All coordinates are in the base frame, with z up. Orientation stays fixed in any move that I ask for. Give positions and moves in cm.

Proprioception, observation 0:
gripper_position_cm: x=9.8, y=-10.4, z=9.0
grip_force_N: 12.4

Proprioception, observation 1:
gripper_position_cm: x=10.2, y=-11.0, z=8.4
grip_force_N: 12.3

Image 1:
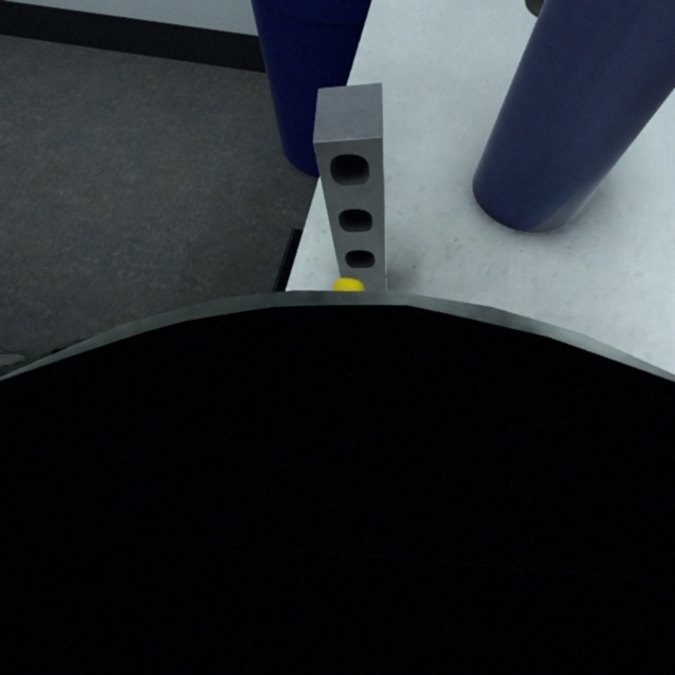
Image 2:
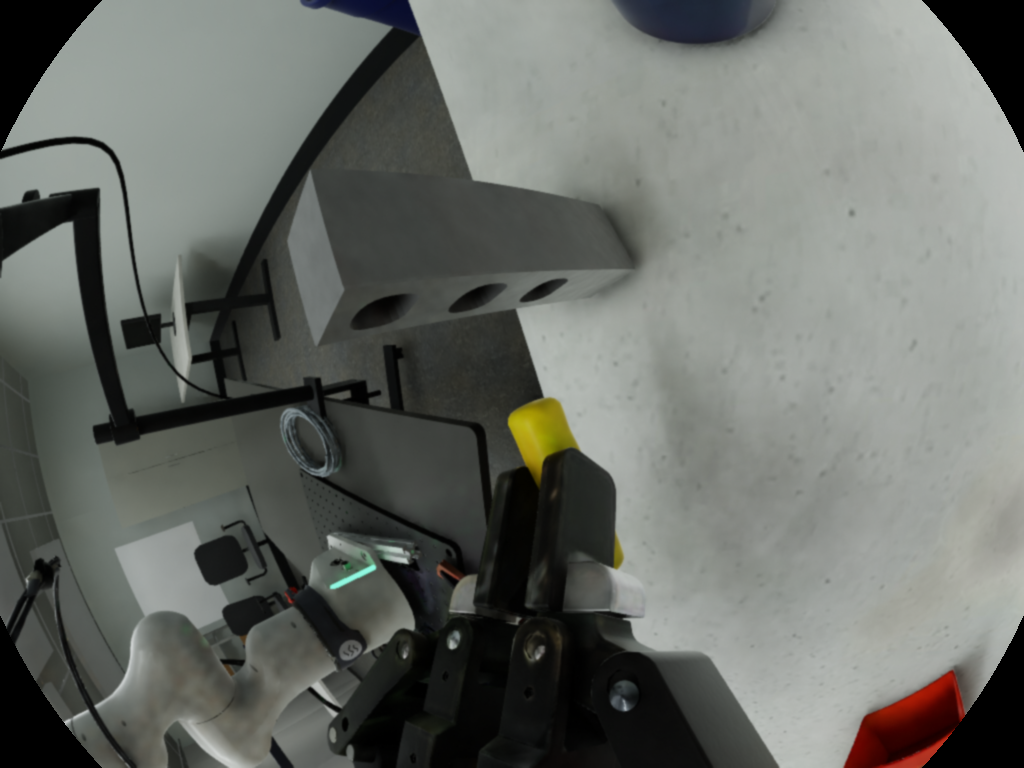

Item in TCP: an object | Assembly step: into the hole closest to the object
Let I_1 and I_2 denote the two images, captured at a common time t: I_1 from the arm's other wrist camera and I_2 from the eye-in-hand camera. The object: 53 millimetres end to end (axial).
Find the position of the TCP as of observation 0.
x=9.8, y=-10.4, z=9.0
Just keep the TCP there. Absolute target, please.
x=10.2, y=-11.0, z=8.4
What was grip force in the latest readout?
12.3 N
